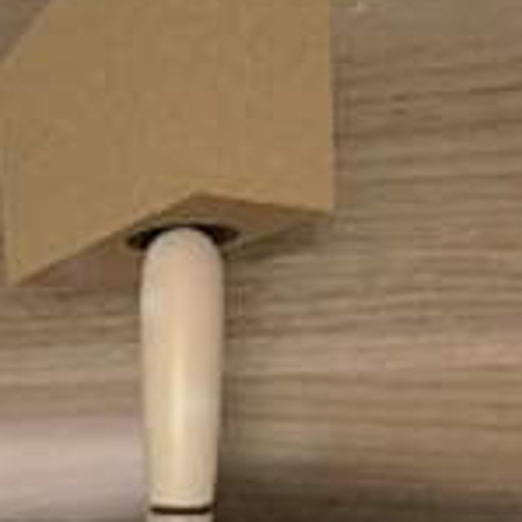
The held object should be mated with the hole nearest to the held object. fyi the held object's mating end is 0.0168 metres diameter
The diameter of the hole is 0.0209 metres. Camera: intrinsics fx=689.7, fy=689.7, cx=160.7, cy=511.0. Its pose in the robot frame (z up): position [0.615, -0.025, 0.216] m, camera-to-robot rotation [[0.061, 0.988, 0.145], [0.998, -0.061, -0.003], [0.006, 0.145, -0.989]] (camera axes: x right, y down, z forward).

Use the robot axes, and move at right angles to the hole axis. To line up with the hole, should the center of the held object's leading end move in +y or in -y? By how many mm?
0.4 mm +y
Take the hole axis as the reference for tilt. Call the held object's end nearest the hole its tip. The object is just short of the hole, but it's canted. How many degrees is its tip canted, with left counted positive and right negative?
-4°
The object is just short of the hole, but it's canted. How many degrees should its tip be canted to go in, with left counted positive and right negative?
+4°
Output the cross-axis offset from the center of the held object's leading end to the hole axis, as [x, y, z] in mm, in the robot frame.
[0.0, 0.4, -14.3]
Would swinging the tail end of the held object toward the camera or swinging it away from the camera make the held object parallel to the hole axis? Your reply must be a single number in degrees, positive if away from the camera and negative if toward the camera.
-1
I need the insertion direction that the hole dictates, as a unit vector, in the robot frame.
[-1.00, 0.00, 0.00]
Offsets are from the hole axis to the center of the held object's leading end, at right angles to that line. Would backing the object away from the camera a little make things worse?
No
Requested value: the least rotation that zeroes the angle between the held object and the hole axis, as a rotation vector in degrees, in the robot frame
[0, -1, 4]
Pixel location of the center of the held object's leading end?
(183, 229)
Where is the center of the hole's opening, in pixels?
(182, 239)
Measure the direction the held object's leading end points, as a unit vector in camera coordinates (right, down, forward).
[0.01, -0.99, -0.17]
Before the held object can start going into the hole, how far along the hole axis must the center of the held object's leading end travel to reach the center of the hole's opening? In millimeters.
1.6 mm
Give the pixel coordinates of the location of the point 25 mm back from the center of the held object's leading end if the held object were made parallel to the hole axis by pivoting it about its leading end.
(190, 358)
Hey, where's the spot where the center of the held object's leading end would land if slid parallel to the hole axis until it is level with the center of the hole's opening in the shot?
(182, 221)
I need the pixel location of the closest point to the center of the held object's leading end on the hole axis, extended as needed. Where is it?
(182, 246)
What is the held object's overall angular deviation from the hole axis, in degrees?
4
